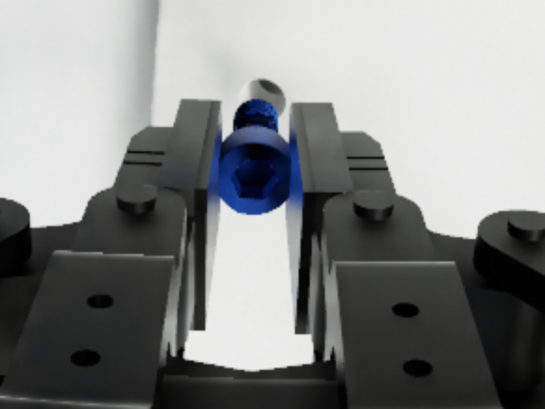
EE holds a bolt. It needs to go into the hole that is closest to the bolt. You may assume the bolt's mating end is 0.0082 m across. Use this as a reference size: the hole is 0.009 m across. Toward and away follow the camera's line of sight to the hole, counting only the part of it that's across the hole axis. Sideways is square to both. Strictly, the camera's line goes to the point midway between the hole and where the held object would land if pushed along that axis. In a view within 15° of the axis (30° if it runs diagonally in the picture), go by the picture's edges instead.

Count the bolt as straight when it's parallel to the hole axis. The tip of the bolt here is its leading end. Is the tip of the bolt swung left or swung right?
It's swung left.
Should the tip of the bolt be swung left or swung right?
It should be swung right.
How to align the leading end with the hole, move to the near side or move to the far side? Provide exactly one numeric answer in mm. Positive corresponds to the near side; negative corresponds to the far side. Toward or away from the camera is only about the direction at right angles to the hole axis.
-0.3
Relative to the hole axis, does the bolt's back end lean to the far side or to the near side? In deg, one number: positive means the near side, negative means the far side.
10
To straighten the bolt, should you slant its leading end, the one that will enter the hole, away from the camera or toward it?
toward
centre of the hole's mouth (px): (262, 100)
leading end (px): (255, 119)
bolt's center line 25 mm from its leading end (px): (254, 172)
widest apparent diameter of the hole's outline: 46 px
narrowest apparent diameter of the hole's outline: 41 px
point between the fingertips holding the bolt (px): (254, 172)
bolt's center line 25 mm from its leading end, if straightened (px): (219, 180)
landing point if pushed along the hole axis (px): (266, 101)
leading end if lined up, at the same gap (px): (251, 118)
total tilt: 14 deg
